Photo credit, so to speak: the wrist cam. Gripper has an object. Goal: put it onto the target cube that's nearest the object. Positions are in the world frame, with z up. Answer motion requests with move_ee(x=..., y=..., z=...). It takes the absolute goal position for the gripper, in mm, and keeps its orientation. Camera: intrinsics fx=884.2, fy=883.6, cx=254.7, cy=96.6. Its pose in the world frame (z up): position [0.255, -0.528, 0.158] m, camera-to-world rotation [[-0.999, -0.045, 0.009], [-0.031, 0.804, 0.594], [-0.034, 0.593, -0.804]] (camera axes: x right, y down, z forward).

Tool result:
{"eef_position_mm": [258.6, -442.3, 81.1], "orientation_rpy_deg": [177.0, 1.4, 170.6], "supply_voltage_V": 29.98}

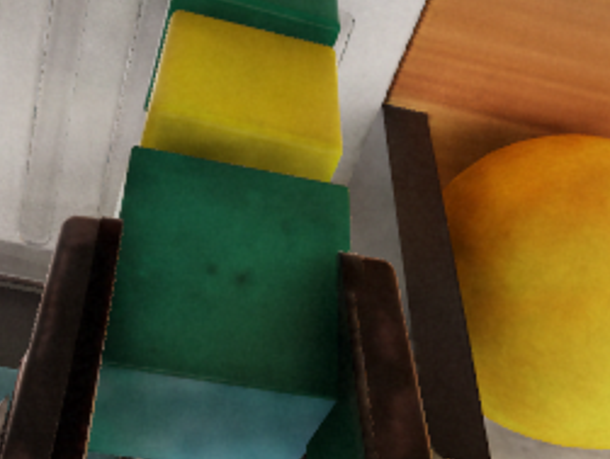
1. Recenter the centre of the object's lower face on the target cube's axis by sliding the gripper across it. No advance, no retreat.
move_ee(x=258.5, y=-437.2, z=81.1)
